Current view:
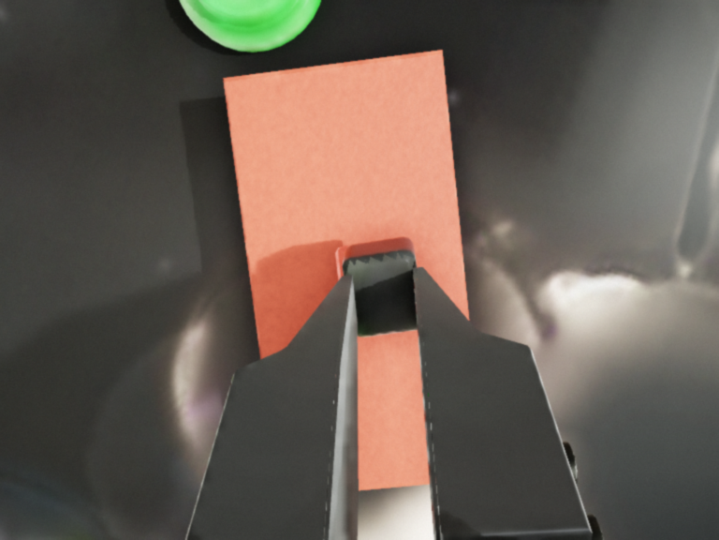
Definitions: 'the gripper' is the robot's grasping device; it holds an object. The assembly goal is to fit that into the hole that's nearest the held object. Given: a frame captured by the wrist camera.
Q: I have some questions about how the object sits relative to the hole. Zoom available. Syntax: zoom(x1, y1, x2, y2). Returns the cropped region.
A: zoom(280, 150, 460, 330)
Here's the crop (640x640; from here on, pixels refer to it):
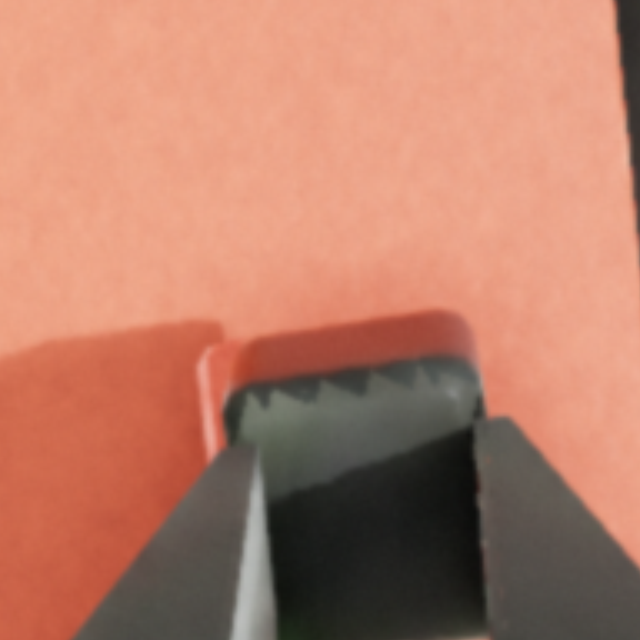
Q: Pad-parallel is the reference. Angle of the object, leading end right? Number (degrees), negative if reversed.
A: 0
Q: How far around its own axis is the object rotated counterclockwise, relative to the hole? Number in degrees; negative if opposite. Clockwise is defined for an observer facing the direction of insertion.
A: 3
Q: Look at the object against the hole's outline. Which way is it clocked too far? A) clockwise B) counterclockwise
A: B
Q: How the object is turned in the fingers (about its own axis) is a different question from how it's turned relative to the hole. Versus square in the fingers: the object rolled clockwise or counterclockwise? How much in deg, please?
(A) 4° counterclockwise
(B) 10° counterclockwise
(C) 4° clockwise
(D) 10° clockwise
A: A
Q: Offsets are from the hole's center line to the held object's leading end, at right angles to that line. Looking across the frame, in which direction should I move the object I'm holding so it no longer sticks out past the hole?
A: To the left.
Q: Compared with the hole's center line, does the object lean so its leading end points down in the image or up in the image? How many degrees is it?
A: 12° up
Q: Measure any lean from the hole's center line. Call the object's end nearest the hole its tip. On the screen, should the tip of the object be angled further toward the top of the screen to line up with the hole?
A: No
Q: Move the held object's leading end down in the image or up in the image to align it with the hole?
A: Down
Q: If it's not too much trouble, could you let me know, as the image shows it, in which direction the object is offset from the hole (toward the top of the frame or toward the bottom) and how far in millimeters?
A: Toward the top of the frame, 3.2 mm
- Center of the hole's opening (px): (333, 469)
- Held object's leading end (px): (370, 446)
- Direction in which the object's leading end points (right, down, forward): [0.04, -0.31, 0.95]
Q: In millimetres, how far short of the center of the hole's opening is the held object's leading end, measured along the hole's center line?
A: Hard to tell when looking along the axis: probably 12 to 27 mm. A look from the side would help.
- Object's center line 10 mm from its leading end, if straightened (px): (367, 473)
